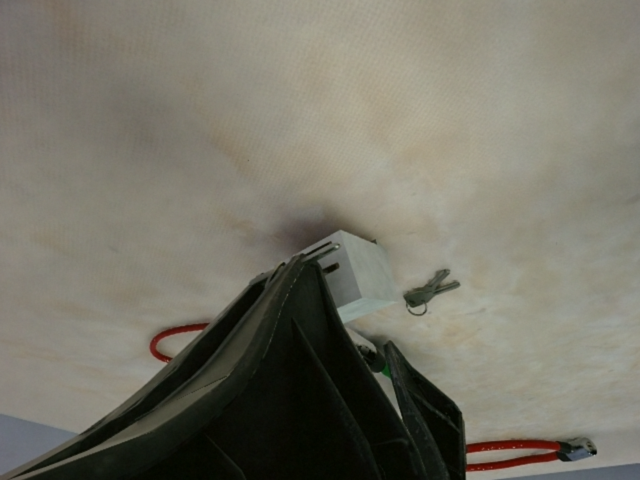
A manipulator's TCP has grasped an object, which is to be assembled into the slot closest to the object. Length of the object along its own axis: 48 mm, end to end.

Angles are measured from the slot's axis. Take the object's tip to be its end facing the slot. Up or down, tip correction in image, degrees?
Down 5°

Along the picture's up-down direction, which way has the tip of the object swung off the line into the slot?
Upward

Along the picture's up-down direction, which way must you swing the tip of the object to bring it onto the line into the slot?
Downward

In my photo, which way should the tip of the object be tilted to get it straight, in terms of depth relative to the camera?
Toward the camera

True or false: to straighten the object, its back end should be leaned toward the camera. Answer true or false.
false

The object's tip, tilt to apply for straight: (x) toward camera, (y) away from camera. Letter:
x

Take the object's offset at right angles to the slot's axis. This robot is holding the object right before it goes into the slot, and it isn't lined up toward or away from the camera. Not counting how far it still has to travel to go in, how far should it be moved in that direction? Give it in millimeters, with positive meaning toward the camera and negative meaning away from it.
-3 mm

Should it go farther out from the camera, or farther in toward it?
Farther out from the camera, 3 mm.

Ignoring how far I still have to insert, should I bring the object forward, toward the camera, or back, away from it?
I should bring it back.
